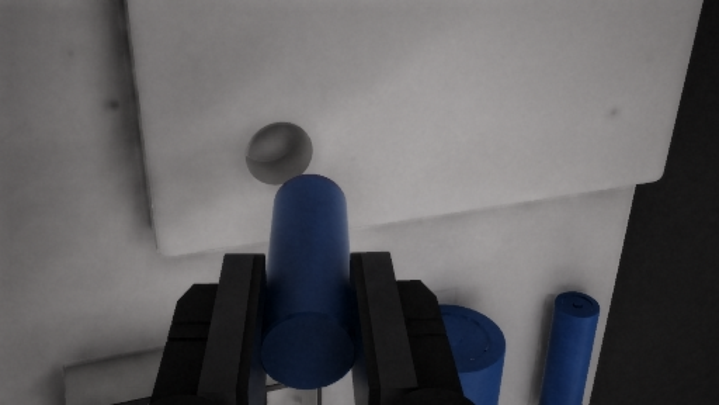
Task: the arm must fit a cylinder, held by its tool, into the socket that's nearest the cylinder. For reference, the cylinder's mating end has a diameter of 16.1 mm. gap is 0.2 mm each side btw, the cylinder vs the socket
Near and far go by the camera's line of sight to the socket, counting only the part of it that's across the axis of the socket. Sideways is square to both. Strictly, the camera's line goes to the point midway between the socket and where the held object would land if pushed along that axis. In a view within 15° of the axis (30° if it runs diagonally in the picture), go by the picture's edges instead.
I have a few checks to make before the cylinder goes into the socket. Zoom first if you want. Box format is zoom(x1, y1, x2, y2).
zoom(170, 40, 510, 380)
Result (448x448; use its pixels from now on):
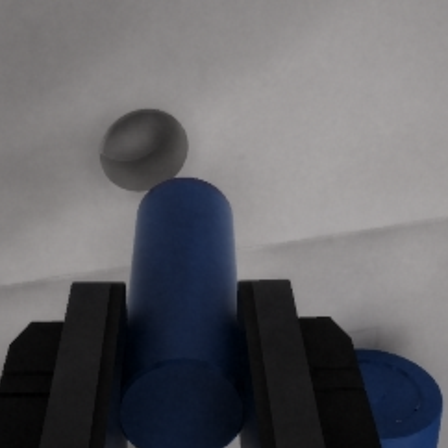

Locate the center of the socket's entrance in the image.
[144, 151]

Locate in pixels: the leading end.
[184, 218]

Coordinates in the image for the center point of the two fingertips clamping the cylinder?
[181, 369]

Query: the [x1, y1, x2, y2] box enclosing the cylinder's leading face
[136, 175, 233, 260]

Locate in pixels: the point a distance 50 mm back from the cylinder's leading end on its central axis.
[186, 410]

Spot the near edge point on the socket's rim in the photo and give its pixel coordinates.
[124, 115]

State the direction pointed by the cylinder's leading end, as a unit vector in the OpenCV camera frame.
[-0.06, -0.47, 0.88]

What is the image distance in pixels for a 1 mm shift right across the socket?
5.4

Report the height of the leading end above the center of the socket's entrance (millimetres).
26.8 mm

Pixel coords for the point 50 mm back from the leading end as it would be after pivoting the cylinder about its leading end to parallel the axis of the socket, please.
[290, 403]

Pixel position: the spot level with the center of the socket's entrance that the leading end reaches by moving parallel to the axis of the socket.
[146, 152]

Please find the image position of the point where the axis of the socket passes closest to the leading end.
[182, 218]

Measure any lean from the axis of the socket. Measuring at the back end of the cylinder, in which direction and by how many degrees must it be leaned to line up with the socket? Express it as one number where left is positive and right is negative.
-13°

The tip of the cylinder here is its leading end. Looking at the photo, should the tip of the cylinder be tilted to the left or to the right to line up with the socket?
To the left.

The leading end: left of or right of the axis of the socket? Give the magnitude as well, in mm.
Right, 0.3 mm

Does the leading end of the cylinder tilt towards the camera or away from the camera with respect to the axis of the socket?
Away

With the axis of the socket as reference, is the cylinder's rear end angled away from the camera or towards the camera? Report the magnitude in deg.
Towards, 7°

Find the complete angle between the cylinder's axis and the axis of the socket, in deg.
15°
